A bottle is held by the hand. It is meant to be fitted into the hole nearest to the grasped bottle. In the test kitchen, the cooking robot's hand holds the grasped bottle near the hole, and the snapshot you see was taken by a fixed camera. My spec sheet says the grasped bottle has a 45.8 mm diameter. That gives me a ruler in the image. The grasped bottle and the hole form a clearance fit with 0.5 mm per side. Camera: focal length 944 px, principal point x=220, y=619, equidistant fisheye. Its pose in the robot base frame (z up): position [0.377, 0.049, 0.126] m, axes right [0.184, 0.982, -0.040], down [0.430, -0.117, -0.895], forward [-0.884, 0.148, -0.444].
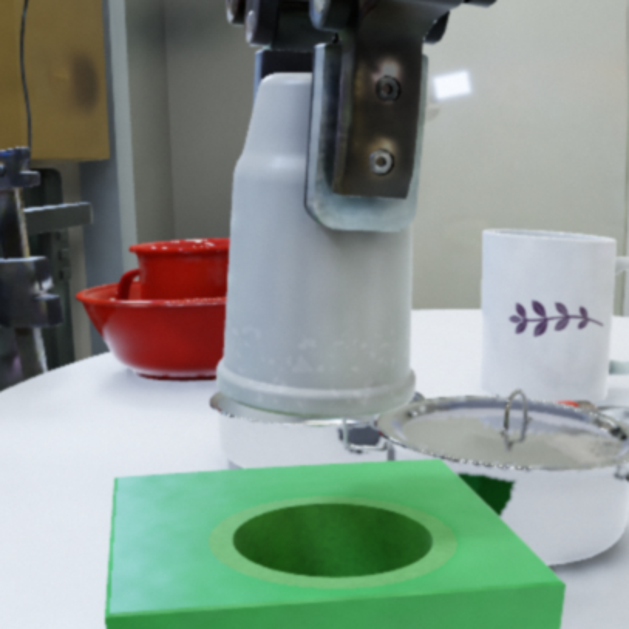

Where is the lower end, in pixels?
x=315, y=388

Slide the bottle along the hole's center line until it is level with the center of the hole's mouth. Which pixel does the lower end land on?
x=316, y=522

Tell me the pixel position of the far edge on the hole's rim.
x=332, y=503

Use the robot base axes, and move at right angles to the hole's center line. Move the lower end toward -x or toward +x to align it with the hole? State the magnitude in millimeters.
+x, 9.9 mm

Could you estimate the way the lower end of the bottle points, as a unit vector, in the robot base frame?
[-0.08, -0.03, -1.00]

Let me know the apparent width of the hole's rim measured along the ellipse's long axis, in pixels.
200 px

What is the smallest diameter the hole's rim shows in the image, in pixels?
74 px

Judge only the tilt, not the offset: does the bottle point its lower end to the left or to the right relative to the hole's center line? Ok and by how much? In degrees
left, 3 degrees

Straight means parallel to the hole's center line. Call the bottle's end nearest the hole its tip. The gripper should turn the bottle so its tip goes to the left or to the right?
So the tip goes to the right.

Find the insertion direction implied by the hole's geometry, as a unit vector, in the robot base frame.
[0.00, 0.00, -1.00]

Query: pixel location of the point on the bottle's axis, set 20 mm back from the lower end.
x=318, y=304

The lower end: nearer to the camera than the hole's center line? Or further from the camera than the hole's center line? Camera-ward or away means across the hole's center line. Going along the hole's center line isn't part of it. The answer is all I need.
further

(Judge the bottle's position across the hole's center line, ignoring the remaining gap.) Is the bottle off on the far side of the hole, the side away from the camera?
Yes

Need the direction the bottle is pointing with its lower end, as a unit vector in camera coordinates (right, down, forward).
[0.00, 0.86, 0.51]

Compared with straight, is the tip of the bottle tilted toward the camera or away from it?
The tip is tilted 4° away from the camera.

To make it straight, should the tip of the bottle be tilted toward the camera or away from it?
The tip should be tilted 4° toward the camera.

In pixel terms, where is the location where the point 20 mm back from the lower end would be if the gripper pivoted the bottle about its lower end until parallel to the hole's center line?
x=314, y=303

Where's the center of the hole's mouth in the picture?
x=332, y=536

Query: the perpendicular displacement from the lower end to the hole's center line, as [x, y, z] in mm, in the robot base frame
[9.9, 1.1, 0.0]

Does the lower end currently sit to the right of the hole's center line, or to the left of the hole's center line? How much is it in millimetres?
left, 3.9 mm

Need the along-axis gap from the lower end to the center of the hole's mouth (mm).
33.3 mm
